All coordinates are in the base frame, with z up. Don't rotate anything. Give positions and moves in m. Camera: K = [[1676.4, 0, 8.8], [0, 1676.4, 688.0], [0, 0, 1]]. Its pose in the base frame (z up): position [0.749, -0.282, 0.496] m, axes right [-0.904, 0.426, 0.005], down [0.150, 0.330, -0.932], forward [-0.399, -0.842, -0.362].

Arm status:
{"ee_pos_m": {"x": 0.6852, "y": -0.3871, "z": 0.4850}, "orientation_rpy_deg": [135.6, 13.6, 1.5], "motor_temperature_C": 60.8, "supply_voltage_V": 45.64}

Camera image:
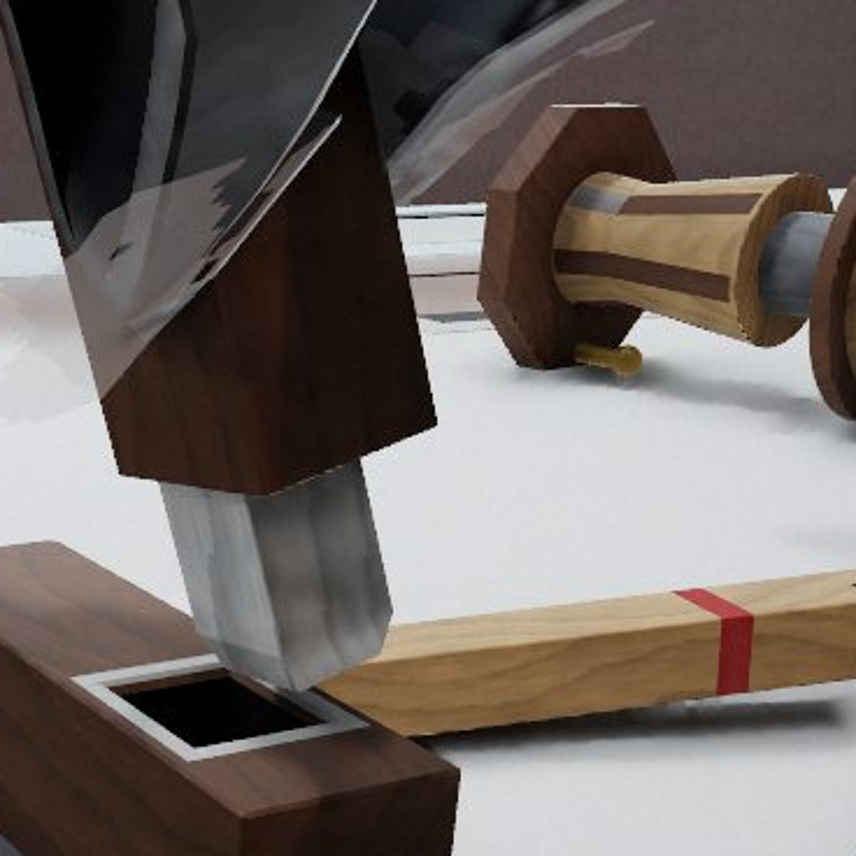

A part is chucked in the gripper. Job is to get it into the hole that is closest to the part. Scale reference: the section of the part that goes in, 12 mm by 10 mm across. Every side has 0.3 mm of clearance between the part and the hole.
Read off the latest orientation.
[135.6, 13.6, 1.5]
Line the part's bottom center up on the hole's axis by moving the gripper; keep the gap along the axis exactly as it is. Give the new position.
{"x": 0.6908, "y": -0.3900, "z": 0.4850}
